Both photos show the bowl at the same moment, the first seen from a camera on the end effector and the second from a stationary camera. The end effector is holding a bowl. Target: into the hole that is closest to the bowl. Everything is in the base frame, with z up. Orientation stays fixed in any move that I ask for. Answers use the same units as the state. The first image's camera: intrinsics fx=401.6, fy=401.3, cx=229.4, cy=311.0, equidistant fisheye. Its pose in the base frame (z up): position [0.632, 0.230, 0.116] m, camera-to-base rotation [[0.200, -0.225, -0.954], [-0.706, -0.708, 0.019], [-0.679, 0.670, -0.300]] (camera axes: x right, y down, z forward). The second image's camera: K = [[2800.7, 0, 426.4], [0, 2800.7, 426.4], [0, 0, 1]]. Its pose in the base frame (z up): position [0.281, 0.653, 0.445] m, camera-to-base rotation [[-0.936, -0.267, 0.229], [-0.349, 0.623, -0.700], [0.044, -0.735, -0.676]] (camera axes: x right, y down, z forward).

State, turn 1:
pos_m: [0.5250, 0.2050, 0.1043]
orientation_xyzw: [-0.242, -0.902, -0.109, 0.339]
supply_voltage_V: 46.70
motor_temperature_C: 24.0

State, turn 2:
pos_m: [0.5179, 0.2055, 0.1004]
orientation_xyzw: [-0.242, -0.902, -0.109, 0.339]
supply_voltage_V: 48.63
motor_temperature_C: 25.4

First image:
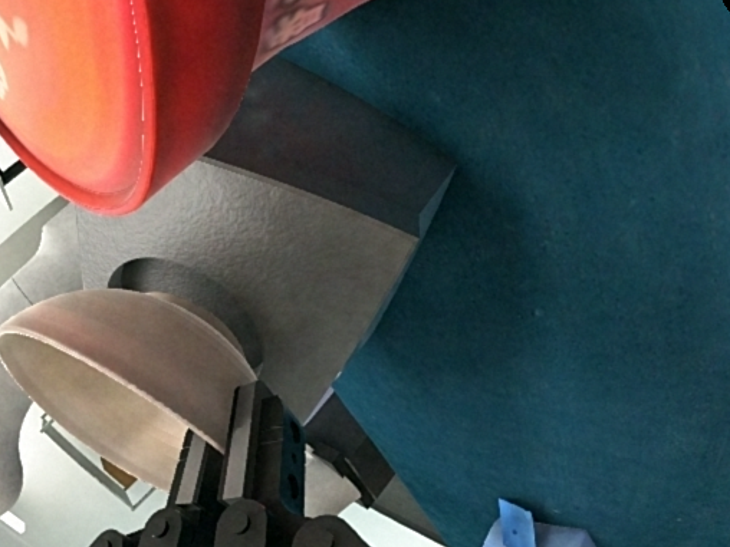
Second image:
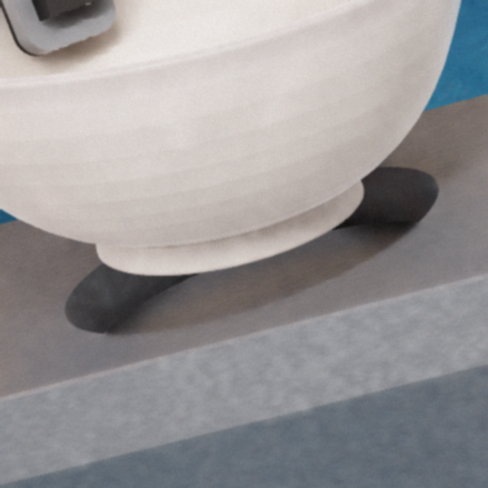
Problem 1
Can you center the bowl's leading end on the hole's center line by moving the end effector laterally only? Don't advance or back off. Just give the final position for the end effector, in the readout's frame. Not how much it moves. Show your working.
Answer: Now at [0.5179, 0.2055, 0.1004]
Move by [-0.0046, 0.0035, 0.0030]
x: 0.5179 - 0.0046 = 0.5133
y: 0.2055 + 0.0035 = 0.2090
z: 0.1004 + 0.0030 = 0.1034
So: [0.5133, 0.2090, 0.1034]
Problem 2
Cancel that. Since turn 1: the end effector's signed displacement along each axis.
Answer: [-0.0071, 0.0005, -0.0039]
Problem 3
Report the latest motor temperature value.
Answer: 25.4 C
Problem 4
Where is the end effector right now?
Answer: [0.5179, 0.2055, 0.1004]
